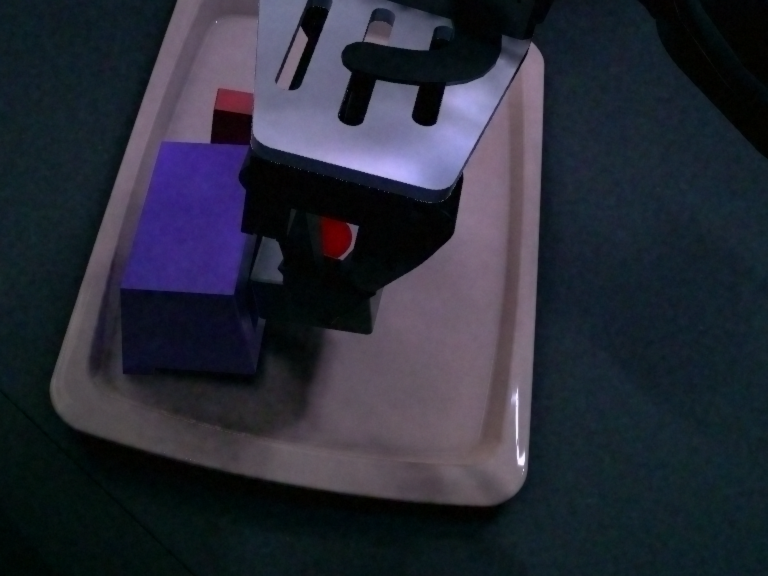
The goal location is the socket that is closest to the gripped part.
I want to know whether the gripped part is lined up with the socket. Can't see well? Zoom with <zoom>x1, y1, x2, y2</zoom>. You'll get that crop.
<zoom>100, 60, 430, 390</zoom>
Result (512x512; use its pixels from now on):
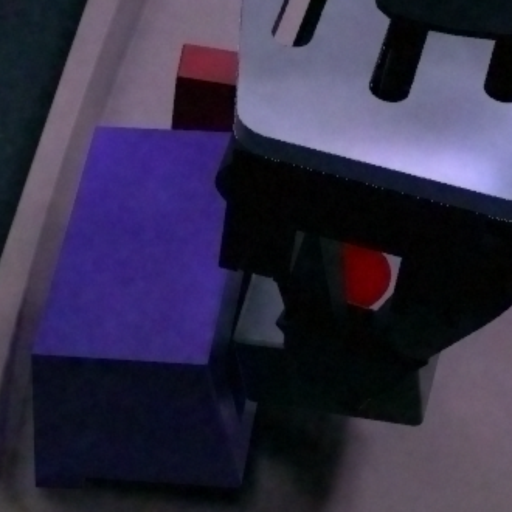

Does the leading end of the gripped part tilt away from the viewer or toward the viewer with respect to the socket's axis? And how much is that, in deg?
away, 2°

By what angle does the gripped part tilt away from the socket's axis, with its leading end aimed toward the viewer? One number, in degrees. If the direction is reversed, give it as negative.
-2

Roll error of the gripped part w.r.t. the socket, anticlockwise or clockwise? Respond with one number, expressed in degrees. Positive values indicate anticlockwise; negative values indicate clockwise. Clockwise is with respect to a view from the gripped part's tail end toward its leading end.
-2

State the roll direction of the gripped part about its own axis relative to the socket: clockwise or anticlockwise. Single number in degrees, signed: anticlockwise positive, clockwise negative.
-2

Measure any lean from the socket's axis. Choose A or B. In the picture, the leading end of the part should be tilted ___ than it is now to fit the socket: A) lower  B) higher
A

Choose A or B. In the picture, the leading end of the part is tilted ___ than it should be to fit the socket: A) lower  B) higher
B

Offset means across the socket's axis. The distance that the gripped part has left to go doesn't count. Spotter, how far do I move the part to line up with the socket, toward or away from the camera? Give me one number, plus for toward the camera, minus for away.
+3.3 mm

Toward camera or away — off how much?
3.3 mm away from the camera.

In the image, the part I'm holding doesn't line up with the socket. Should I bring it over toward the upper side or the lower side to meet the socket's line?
lower

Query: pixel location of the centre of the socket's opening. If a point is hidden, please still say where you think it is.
(249, 316)

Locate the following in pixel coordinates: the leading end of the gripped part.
(259, 298)

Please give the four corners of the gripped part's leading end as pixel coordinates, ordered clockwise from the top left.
(274, 195), (286, 259), (244, 401), (230, 340)

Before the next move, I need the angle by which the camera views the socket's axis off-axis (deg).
78°

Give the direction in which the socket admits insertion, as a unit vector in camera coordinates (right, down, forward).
[-0.99, -0.06, 0.10]

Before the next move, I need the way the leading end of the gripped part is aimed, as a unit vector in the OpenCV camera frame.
[-0.98, -0.12, 0.14]

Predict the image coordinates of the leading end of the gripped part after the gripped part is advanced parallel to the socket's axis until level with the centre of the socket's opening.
(253, 297)

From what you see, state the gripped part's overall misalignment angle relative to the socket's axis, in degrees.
4°
